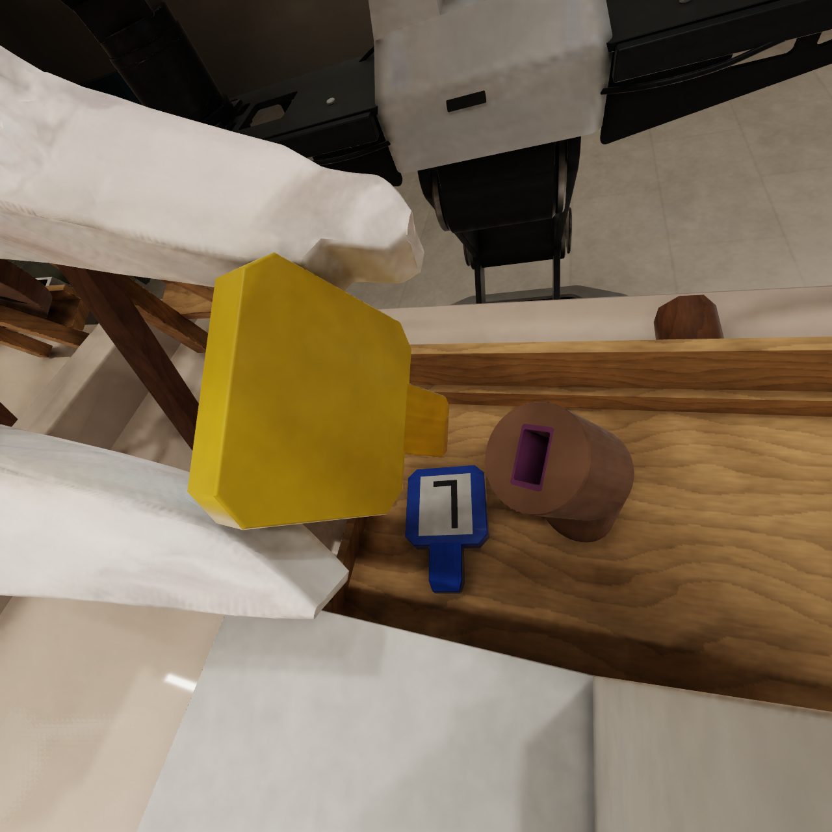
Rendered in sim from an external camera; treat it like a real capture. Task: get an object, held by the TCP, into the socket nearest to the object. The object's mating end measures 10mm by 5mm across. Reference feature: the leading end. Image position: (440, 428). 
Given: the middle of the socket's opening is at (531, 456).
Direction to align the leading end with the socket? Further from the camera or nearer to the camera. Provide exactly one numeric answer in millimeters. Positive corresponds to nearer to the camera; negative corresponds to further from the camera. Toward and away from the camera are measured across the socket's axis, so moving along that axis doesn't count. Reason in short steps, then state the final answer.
Leading end at (440, 428), socket at (531, 456)
Gap along the axis ≈ 27.0 mm
Pushed straight in, it lands at (523, 453)
Its miss has a component of 8.8 px further from the camera
Scale that way ≈ 4.16 px/mm
Offset = 8.8 / 4.16 = 2.1 mm
Answer: 2.1
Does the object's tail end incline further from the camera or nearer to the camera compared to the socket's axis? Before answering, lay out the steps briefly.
If it were straight, the object would be seen about 44° from end-on
It's seen about 32° from end-on
Its tail end leans 44 - 32 = 12° nearer to the camera, so its leading end points further from the camera
Answer: nearer
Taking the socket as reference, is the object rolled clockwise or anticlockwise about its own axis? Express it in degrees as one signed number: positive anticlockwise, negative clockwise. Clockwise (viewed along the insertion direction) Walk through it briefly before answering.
Across its leading end, its midline runs from (439, 455) to (442, 402)
Matched to the socket, that would run from (436, 454) to (445, 402)
So it's rolled about 9° anticlockwise
Answer: 9
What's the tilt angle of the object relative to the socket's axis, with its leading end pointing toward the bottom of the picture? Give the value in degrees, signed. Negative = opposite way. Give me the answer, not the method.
-2
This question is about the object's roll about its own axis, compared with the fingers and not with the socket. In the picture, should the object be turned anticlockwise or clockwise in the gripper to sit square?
clockwise
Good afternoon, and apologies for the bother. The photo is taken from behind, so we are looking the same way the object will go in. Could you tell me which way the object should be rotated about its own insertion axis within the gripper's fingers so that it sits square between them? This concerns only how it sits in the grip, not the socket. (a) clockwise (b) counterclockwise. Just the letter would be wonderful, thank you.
a
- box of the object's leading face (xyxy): [429, 402, 452, 455]
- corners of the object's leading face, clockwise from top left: (432, 403), (452, 402), (449, 455), (429, 454)
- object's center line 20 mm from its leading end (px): (360, 411)
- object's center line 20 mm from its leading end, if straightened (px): (343, 399)
